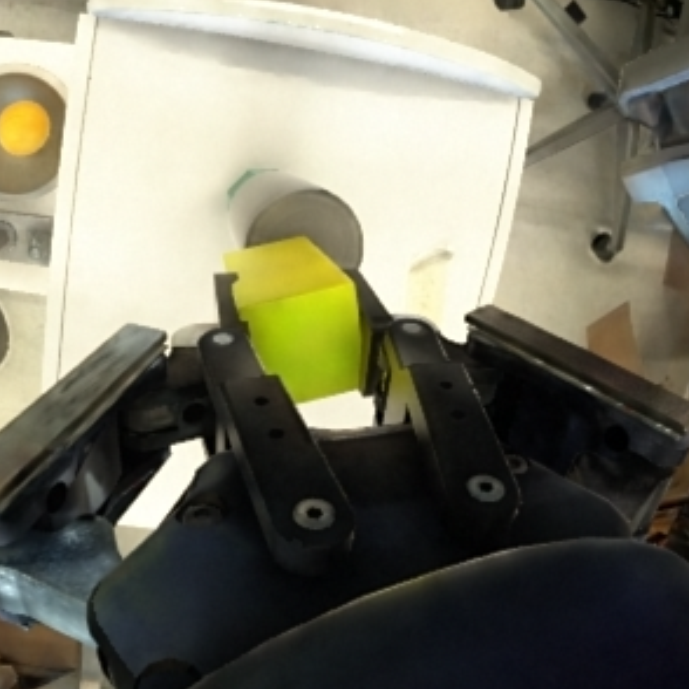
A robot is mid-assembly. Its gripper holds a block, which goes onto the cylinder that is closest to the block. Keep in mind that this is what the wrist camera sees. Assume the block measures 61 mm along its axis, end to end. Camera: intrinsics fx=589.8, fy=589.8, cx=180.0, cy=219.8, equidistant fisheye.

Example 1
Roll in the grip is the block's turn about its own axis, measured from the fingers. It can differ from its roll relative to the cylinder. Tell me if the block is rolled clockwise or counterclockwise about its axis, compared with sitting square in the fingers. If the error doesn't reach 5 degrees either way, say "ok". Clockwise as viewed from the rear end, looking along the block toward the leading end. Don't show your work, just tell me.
counterclockwise
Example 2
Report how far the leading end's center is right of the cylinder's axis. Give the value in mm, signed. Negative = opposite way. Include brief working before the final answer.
Leading end at (271, 285), cylinder at (306, 251)
Gap along the axis ≈ 3.5 mm
Pushed straight on, it lands at (269, 282)
Its miss has a component of 35.6 px left
Scale that way ≈ 2.78 px/mm
Offset = 35.6 / 2.78 = 12.8 mm
Final answer: -12.8
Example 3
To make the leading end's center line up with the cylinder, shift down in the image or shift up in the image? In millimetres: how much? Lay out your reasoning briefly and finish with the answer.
Leading end at (271, 285), cylinder at (306, 251)
Gap along the axis ≈ 3.5 mm
Pushed straight on, it lands at (269, 282)
Its miss has a component of 29.9 px down in the image
Scale that way ≈ 2.75 px/mm
Offset = 29.9 / 2.75 = 10.9 mm
Final answer: up, 10.9 mm
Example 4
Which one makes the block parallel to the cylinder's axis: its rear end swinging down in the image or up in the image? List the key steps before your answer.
Leading end at (271, 285)
50 mm back along its center line: (298, 335)
If it were straight, that would be at (302, 341)
The difference has a component of 6.2 px up in the image
At about 3.47 px/mm, that's 6.2 / 3.47 = 1.8 mm
Its rear end leans asin(1.8 / 50) = 2° that way, so its leading end points down in the image
Final answer: down
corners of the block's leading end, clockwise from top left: (221, 253), (304, 234), (318, 315), (237, 333)
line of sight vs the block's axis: 18 degrees
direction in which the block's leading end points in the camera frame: [0.00, -0.16, 0.99]
